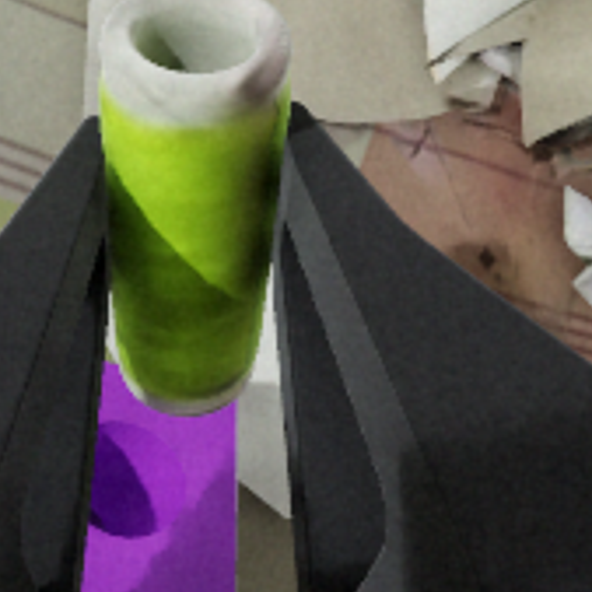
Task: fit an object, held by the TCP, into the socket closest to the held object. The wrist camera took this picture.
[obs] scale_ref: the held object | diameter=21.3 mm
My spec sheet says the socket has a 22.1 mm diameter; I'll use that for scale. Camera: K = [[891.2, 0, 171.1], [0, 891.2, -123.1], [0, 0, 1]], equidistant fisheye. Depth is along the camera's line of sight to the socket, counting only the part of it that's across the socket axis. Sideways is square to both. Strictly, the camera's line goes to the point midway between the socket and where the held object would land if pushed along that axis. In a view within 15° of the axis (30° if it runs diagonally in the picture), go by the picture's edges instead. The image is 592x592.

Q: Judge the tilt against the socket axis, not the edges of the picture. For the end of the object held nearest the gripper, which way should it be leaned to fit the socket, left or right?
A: right
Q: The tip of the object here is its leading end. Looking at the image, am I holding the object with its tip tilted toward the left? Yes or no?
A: No
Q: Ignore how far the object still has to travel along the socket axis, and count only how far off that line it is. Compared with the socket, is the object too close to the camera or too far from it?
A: Too far
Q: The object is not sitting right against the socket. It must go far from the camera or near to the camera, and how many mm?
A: Near to the camera, by 9.0 mm.
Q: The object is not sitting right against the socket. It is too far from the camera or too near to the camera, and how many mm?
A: Too far from the camera, by 9.0 mm.
